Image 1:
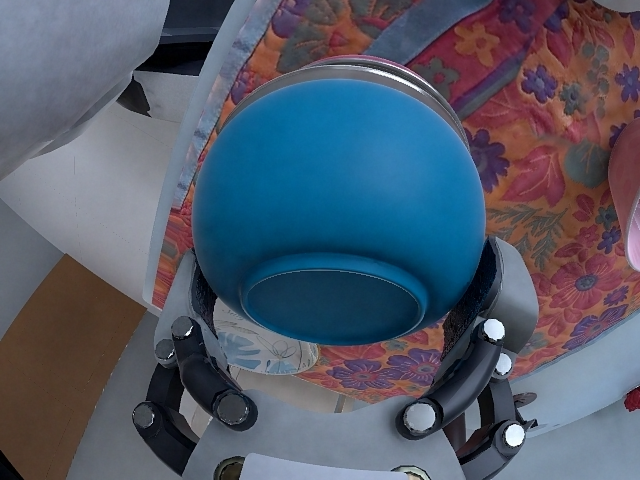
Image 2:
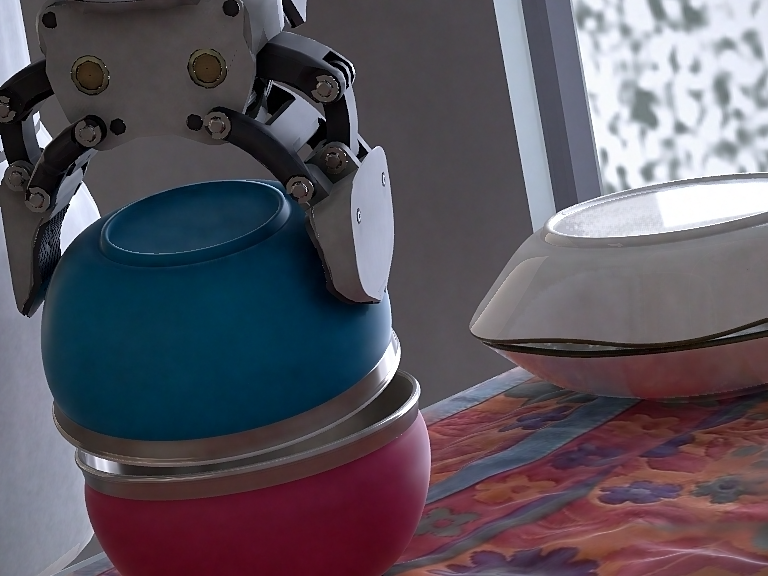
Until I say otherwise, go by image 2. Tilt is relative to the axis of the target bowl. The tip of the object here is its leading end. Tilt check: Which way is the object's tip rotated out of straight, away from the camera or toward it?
The tip is rotated 12° away from the camera.

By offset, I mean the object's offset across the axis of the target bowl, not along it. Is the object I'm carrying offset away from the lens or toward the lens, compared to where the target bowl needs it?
It's offset away from the lens.

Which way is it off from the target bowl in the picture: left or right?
Left

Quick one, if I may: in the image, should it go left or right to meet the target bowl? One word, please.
right
